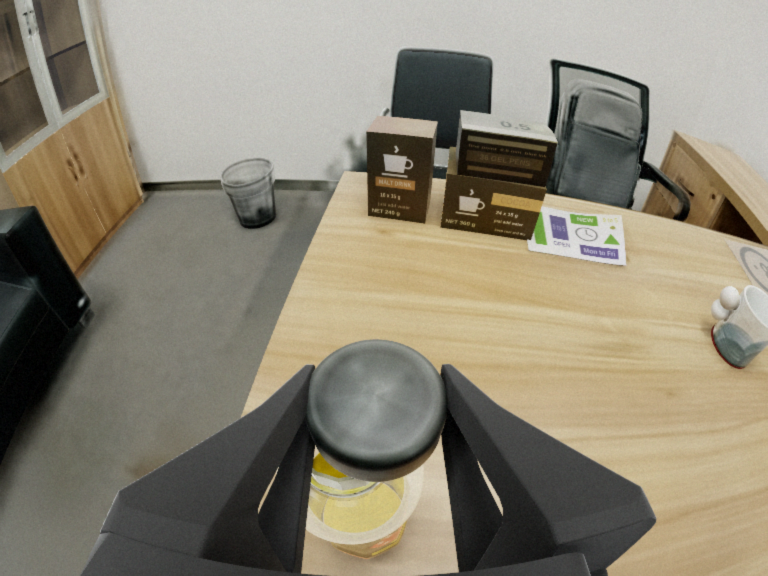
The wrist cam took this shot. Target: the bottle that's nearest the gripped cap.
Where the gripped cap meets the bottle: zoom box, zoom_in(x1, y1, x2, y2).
zoom_in(240, 306, 510, 576)
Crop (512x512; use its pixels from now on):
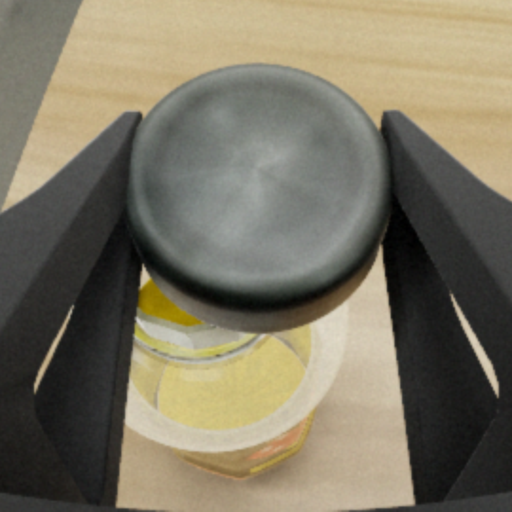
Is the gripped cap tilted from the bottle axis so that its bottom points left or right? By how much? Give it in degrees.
0°
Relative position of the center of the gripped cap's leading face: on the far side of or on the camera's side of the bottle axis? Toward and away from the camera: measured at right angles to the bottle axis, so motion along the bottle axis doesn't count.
camera's side
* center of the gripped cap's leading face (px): x=258, y=214
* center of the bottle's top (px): x=192, y=244
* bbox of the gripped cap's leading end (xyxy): [134, 109, 382, 334]
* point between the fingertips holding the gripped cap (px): x=262, y=139
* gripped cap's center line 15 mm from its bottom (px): x=256, y=176
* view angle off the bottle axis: 22°
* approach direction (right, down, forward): [-0.01, 0.69, 0.73]
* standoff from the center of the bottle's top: 19.1 mm
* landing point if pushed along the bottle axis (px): x=259, y=253
